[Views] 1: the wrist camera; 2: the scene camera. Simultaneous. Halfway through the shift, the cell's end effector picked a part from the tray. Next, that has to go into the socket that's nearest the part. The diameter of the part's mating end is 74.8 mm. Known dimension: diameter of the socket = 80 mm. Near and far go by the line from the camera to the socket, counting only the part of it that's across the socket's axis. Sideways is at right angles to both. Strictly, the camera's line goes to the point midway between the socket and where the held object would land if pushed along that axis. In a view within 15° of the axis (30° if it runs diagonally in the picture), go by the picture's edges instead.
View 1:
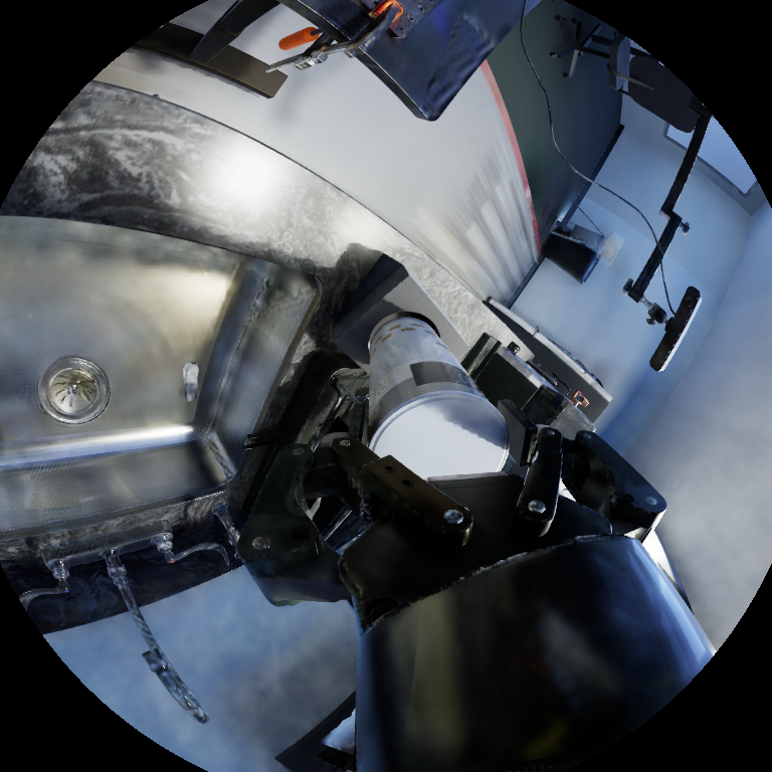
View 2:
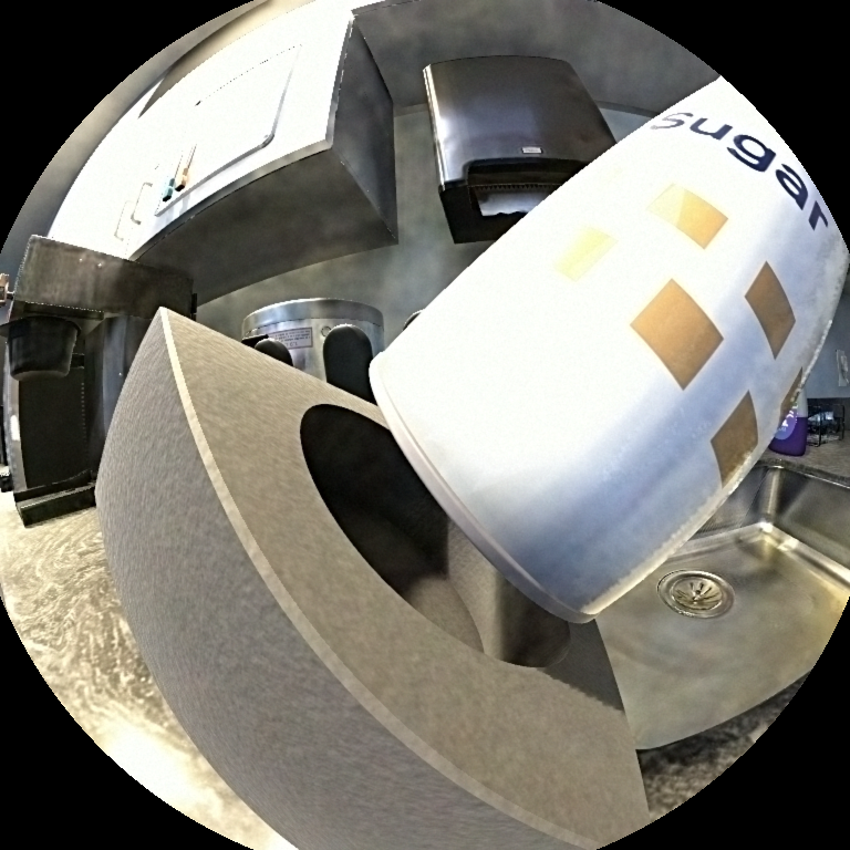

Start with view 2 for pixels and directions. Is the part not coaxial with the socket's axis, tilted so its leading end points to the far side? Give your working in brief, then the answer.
Leading end at [496, 477]
50 mm back along its center line: [649, 330]
If it were straight, that would be at [624, 321]
The difference has a component of 12.0 px to the near side
At about 2.08 px/mm, that's 12.0 / 2.08 = 5.8 mm
Its tail end leans asin(5.8 / 50) = 7° that way, so its leading end points to the far side
Answer: yes

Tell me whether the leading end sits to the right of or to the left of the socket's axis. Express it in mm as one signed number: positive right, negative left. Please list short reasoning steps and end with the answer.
Leading end at [496, 477], socket at [452, 517]
Gap along the axis ≈ 13.9 mm
Pushed straight in, it lands at [455, 520]
Its miss has a component of 4.5 px right
Scale that way ≈ 4.25 px/mm
Offset = 4.5 / 4.25 = 1.1 mm
Answer: 1.1

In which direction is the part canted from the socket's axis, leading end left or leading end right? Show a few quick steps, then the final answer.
Leading end at [496, 477]
50 mm back along its center line: [649, 330]
If it were straight, that would be at [624, 321]
The difference has a component of 24.4 px right
At about 4.14 px/mm, that's 24.4 / 4.14 = 5.9 mm
Its tail end leans asin(5.9 / 50) = 7° that way, so its leading end points left
Answer: left
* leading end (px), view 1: [405, 351]
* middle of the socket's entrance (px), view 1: [405, 346]
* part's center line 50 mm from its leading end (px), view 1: [411, 368]
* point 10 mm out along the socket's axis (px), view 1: [406, 350]
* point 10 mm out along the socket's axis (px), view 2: [481, 486]
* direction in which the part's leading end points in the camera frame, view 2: [-0.70, 0.67, 0.25]
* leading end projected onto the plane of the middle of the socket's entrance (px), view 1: [404, 345]
